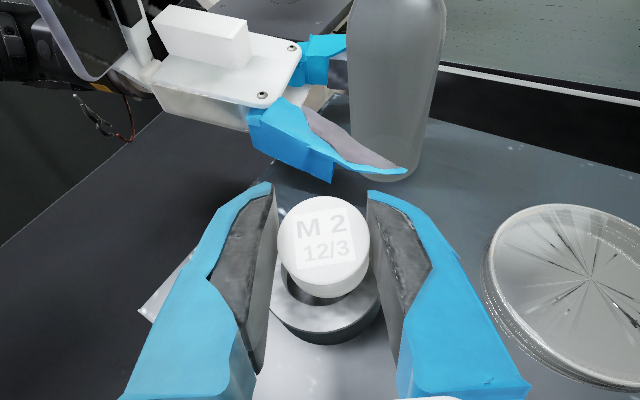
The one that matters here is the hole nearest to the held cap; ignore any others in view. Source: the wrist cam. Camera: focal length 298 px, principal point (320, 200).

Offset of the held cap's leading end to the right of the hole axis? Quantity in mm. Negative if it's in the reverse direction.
5.0
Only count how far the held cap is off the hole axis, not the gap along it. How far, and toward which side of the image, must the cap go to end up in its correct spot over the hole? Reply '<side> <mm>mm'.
left 5.0mm
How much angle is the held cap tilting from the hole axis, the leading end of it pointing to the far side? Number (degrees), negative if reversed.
9
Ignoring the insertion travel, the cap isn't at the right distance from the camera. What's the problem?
It's too close to the camera.
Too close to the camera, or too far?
Too close.
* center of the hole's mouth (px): (320, 264)
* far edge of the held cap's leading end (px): (316, 218)
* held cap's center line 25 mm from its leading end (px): (323, 238)
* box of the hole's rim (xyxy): [280, 229, 361, 306]
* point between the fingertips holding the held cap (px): (323, 206)
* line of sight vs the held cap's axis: 17°
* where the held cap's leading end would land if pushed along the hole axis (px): (330, 265)
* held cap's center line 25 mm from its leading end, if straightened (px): (321, 230)
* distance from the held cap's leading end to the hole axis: 5.3 mm
